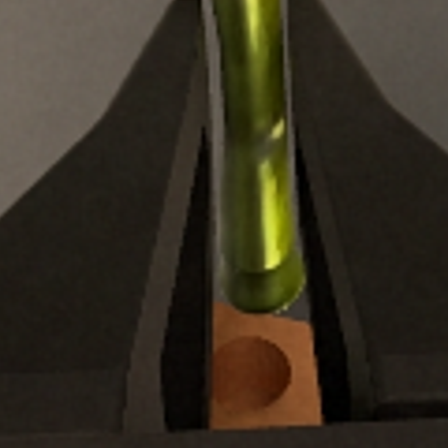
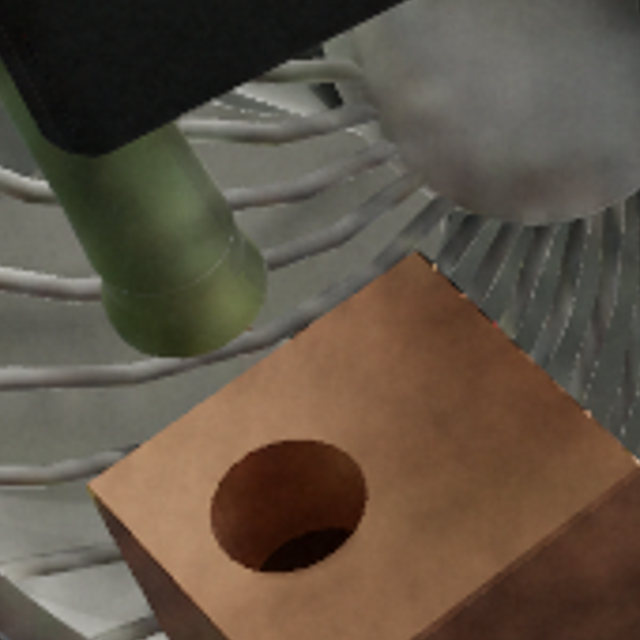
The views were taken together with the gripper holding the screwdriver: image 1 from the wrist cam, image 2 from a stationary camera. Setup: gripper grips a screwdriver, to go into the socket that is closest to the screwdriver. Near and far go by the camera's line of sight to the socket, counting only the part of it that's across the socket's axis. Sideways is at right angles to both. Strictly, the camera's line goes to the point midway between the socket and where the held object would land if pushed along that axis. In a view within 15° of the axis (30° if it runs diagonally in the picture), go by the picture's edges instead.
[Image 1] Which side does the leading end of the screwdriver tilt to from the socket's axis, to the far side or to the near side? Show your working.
Leading end at x=261, y=286
30 mm back along its center line: x=246, y=111
If it were straight, that would be at x=249, y=124
The difference has a component of 14.1 px to the far side
At about 6.66 px/mm, that's 14.1 / 6.66 = 2.1 mm
Its back end leans asin(2.1 / 30) = 4° that way, so its leading end points to the near side
Answer: near side
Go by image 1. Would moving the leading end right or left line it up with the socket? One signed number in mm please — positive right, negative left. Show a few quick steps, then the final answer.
Leading end at x=261, y=286, socket at x=247, y=373
Gap along the axis ≈ 21.7 mm
Pushed straight in, it lands at x=268, y=382
Its miss has a component of 20.6 px right
Scale that way ≈ 7.41 px/mm
Offset = 20.6 / 7.41 = 2.8 mm
Answer: -2.8
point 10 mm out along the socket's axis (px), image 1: x=243, y=330
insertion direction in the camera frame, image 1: [0.05, 0.68, 0.73]
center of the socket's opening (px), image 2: x=289, y=505
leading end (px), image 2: x=197, y=302
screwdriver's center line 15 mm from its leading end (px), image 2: x=129, y=173
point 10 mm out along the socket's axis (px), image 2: x=258, y=431
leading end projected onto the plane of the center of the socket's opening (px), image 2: x=270, y=474
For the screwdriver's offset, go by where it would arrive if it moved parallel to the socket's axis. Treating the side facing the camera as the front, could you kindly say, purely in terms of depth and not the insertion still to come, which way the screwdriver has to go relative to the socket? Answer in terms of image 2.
Toward the front
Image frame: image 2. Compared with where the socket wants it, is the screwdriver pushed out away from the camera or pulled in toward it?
Pushed out
